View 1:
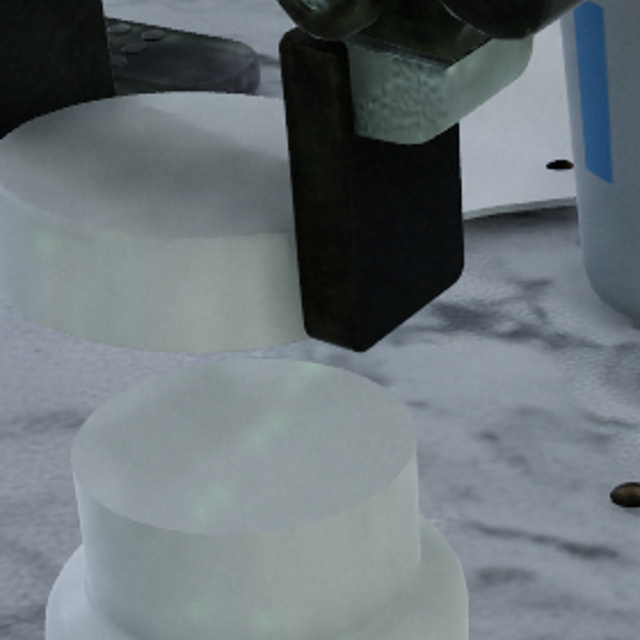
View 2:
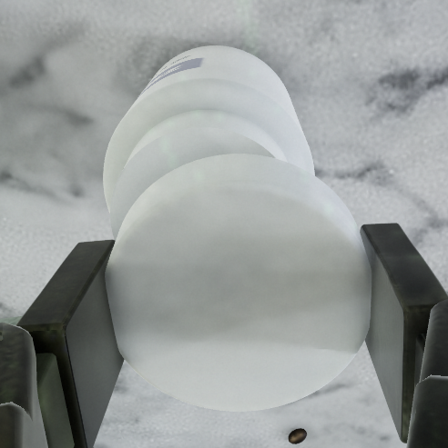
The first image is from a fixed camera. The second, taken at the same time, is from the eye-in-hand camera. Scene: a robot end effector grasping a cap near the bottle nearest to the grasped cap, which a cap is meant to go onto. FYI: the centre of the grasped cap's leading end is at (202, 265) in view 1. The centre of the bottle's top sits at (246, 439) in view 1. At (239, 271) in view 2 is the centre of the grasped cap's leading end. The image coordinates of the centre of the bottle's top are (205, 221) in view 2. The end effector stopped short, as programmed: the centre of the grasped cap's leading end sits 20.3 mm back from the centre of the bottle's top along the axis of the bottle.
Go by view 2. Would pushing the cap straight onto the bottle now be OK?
Not yet. Swing the cap's tail end 4.0° towards the camera, pivoting on its leading end. Shift the cap 7.3 mm left and 2.0 mm towards the camera. Then slide it straight on.

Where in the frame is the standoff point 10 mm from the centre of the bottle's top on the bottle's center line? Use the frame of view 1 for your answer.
(240, 367)

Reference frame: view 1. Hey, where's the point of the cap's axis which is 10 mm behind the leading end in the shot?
(200, 186)

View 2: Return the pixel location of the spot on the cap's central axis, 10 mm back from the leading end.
(239, 299)

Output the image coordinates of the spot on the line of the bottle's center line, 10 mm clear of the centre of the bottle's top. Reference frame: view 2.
(203, 238)

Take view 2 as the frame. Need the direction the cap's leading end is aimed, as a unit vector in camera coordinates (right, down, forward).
[-0.02, -0.48, 0.88]

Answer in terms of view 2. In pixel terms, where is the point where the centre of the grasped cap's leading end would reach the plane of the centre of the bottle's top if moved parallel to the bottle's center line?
(239, 231)

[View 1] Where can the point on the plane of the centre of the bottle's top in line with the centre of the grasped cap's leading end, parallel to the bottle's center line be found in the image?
(216, 412)

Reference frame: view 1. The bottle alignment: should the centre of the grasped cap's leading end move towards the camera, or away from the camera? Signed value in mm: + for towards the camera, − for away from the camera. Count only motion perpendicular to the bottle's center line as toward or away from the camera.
6.8

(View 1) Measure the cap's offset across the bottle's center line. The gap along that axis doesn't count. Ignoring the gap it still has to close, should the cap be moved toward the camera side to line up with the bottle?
Yes
